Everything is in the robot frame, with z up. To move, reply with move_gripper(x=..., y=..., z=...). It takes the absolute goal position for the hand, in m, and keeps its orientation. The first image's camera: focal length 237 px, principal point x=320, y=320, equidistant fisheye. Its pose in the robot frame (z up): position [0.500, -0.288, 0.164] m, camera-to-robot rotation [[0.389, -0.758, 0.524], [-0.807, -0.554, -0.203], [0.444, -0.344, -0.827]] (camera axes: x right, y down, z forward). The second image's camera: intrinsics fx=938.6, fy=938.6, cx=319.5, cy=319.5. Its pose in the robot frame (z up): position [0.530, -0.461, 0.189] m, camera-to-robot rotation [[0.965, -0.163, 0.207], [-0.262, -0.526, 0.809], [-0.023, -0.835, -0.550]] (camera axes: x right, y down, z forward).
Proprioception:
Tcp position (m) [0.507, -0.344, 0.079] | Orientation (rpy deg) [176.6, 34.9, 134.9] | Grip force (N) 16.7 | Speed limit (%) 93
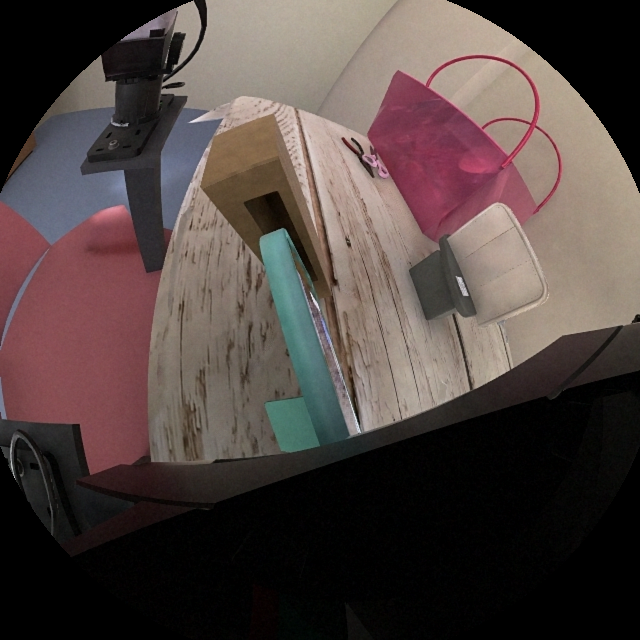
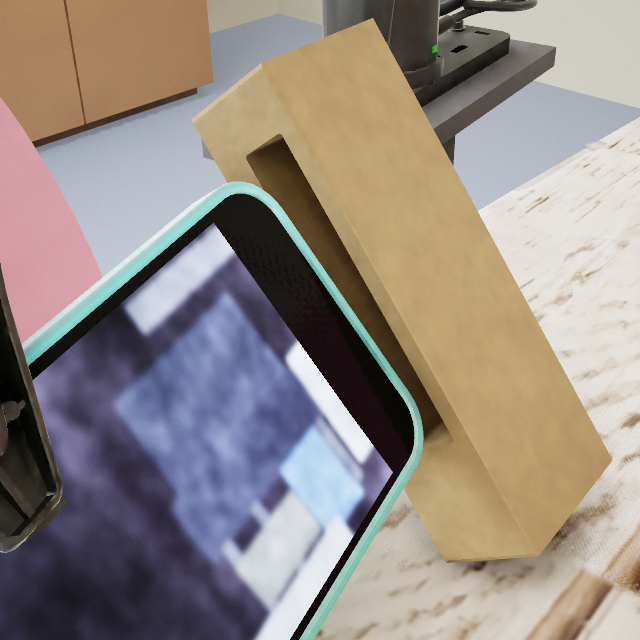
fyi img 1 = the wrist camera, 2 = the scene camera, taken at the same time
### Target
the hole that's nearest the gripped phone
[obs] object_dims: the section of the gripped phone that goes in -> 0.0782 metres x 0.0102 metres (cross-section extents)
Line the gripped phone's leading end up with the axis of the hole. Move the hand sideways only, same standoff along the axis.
move_gripper(x=0.507, y=-0.344, z=0.079)
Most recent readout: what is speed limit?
93%
